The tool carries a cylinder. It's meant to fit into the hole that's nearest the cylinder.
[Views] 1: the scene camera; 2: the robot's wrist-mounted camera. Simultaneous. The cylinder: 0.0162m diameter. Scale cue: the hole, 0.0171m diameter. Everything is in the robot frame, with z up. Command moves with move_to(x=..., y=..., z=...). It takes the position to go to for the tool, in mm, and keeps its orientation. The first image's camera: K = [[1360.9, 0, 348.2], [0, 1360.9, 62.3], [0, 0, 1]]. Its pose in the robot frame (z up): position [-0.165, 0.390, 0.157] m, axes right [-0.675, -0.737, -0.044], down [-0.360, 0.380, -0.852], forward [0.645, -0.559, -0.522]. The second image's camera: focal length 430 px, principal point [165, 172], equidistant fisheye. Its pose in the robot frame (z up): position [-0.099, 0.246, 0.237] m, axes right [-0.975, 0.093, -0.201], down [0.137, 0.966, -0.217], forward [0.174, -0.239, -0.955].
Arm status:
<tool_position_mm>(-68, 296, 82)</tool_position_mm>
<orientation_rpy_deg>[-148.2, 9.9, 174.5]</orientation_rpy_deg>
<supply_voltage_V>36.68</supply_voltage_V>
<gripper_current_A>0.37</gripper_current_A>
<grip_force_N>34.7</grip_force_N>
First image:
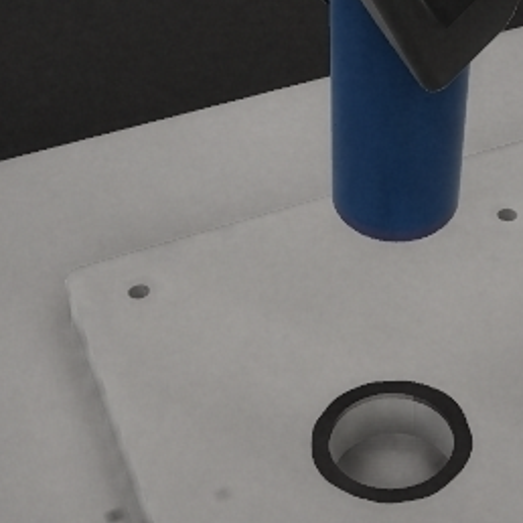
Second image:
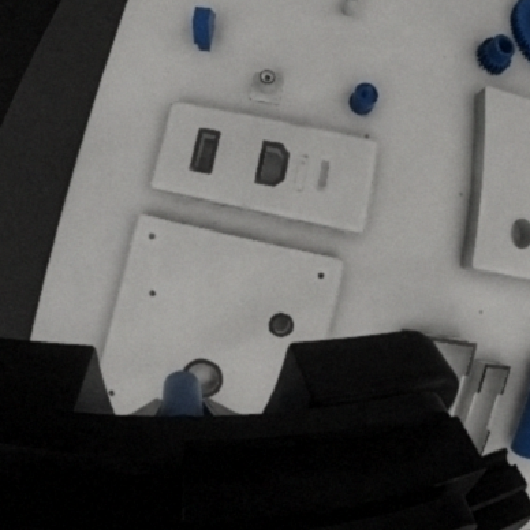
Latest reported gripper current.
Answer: 0.37 A
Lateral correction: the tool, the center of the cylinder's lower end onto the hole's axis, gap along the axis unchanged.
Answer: move_to(x=-72, y=302, z=82)
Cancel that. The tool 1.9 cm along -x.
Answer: move_to(x=-87, y=296, z=82)
